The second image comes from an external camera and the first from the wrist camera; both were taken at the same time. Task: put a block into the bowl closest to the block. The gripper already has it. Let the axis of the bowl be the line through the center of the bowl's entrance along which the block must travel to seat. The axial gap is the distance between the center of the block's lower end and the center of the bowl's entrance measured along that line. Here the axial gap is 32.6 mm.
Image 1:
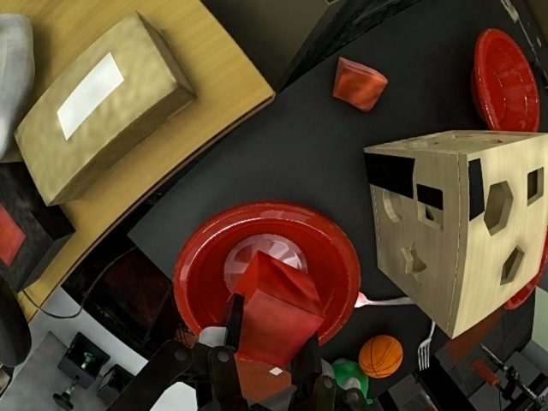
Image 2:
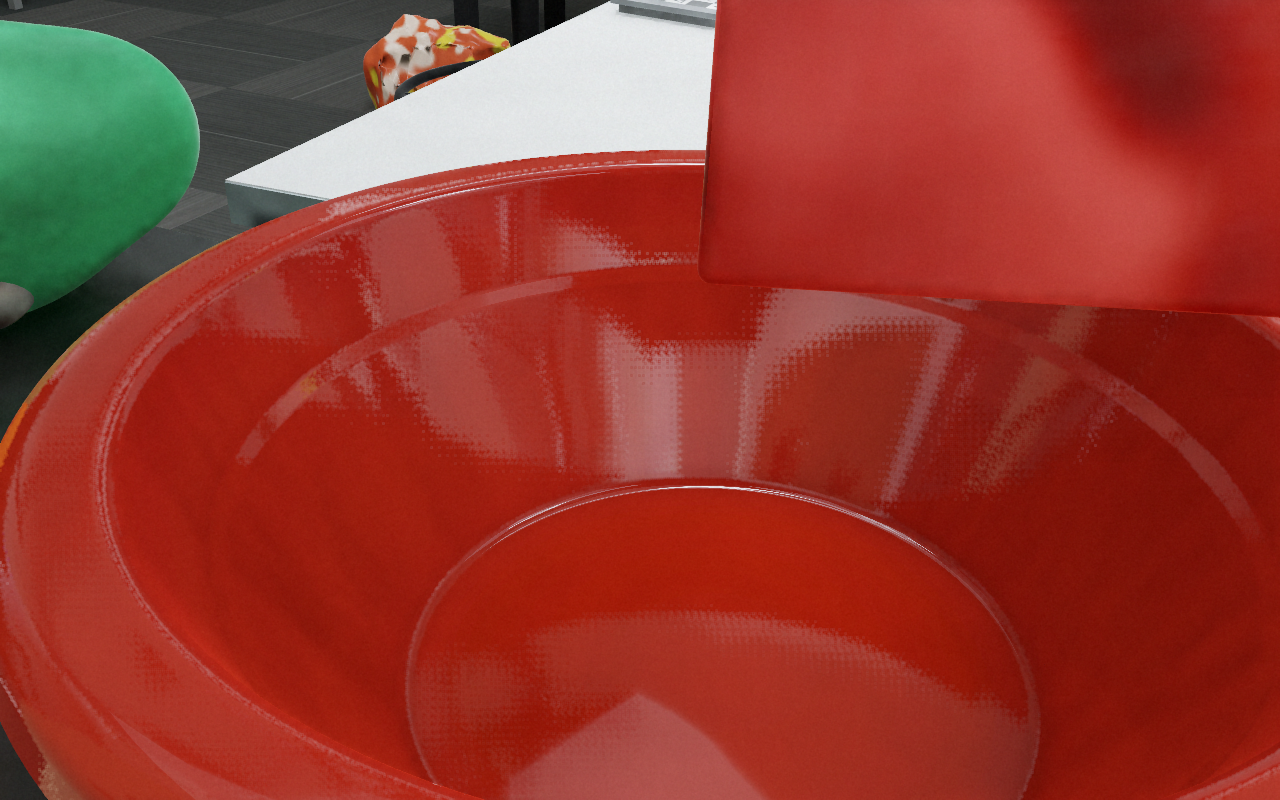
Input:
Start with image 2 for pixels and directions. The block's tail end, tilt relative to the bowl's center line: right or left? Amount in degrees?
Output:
left, 0.7°
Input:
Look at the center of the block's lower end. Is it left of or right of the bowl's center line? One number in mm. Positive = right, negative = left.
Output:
+21
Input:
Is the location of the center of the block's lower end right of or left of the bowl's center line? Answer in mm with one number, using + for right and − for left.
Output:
+21
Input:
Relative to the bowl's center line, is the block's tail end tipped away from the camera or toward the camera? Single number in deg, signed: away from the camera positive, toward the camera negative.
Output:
-0.4
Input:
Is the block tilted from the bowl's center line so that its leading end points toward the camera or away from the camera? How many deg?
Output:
away, 0.4°
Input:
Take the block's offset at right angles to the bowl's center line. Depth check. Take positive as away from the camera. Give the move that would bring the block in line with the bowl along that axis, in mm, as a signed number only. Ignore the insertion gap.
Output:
+24
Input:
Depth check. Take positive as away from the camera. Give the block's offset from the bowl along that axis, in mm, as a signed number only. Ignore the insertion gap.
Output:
-24
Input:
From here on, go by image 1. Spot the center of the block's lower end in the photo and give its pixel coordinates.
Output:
[269, 288]
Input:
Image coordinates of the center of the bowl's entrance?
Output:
[270, 299]
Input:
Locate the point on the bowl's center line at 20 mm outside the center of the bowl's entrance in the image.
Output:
[272, 312]
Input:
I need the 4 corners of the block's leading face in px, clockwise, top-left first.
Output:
[257, 248], [312, 275], [279, 321], [226, 300]
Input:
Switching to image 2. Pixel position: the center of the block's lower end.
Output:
[959, 193]
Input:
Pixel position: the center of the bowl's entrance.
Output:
[739, 359]
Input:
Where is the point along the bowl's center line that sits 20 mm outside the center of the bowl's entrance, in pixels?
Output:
[749, 210]
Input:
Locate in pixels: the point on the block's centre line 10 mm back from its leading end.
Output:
[976, 85]
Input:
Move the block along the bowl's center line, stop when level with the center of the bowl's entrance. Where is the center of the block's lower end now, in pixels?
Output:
[910, 484]
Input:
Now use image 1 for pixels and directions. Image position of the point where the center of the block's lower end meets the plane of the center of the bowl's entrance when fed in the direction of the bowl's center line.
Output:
[265, 268]
